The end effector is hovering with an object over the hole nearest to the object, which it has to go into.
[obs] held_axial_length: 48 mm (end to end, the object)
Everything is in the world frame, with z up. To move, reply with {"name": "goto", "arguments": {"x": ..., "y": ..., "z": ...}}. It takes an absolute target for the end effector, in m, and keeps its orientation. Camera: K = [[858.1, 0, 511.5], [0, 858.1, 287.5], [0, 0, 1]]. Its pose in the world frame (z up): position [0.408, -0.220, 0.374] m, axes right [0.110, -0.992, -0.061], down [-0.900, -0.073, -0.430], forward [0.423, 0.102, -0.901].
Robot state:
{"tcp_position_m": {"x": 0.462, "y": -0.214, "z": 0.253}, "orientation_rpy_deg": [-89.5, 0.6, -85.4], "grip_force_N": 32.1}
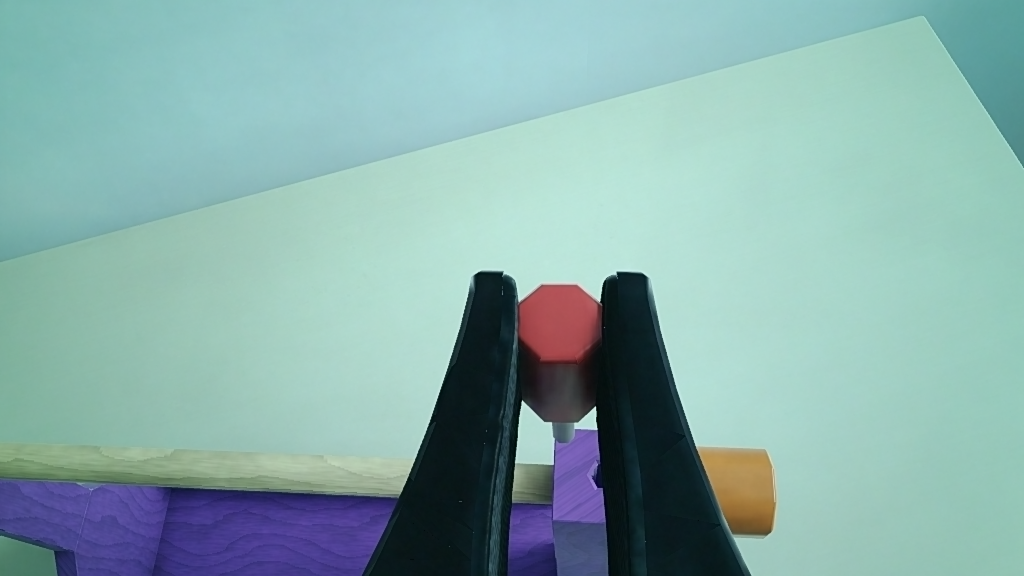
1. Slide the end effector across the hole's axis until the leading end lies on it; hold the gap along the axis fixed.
{"name": "goto", "arguments": {"x": 0.466, "y": -0.223, "z": 0.253}}
